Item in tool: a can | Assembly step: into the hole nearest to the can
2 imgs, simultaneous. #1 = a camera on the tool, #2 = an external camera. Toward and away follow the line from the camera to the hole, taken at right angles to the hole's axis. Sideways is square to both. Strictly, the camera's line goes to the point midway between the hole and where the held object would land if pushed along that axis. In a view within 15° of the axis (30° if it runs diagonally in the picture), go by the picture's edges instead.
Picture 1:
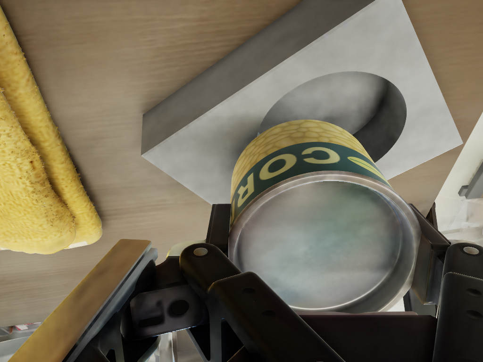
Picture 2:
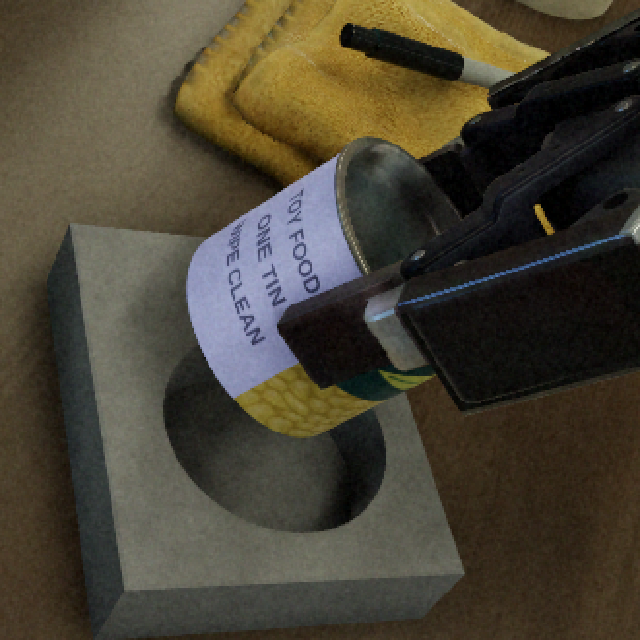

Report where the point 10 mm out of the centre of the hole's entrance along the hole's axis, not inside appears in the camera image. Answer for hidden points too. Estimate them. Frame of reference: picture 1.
(336, 150)
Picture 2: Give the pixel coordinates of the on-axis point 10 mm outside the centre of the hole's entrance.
(291, 407)
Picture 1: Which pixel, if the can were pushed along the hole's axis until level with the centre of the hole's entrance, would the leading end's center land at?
(294, 162)
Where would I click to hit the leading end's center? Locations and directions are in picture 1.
(301, 186)
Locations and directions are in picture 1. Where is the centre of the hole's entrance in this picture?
(331, 134)
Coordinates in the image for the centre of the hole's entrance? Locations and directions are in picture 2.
(278, 427)
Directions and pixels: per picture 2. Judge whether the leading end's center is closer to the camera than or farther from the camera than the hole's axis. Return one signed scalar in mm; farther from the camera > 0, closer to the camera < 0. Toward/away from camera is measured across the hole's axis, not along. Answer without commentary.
14
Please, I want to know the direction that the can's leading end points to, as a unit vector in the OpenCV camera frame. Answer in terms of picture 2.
[-0.77, 0.43, 0.47]
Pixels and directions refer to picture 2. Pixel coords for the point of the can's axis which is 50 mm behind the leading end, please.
(404, 256)
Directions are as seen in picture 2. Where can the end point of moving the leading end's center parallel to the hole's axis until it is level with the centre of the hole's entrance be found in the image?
(249, 365)
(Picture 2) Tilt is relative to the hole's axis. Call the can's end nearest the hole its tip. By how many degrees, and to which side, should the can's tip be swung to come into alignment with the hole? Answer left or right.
23 degrees, right
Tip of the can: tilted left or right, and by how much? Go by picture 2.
Left by 23°
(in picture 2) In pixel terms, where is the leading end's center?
(269, 333)
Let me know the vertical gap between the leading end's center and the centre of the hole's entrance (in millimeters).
15 mm
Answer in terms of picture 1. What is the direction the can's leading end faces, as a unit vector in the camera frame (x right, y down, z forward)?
[0.00, -0.44, 0.90]
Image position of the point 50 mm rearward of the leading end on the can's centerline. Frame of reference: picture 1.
(320, 252)
